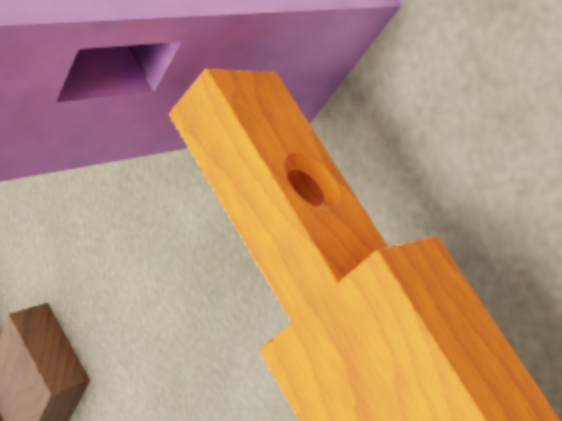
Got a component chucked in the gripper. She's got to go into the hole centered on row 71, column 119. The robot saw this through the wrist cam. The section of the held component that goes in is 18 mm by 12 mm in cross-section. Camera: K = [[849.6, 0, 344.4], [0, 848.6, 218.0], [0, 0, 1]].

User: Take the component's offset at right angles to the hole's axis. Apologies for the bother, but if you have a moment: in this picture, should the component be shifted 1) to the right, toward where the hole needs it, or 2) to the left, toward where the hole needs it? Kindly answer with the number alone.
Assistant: 2
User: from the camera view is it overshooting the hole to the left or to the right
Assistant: to the right
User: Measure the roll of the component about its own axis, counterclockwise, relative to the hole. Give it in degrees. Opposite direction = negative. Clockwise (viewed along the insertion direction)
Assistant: -11
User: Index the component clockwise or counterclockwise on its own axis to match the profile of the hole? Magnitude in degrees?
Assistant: 11° counterclockwise
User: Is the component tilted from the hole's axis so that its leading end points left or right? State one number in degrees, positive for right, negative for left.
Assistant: -1
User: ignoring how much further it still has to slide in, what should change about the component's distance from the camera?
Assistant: make it closer
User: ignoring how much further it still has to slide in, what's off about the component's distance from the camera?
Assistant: it's too far
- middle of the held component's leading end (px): (223, 91)
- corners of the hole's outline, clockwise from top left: (78, 49), (181, 41), (154, 90), (55, 102)
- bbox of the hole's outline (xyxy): [55, 41, 181, 102]
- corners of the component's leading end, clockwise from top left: (204, 67), (276, 70), (239, 113), (166, 113)
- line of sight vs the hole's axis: 58°
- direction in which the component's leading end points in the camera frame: [-0.52, -0.81, 0.27]
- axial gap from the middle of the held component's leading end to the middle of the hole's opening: 7.1 mm
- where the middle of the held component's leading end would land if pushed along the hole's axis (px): (204, 60)
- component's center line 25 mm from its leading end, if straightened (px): (292, 207)
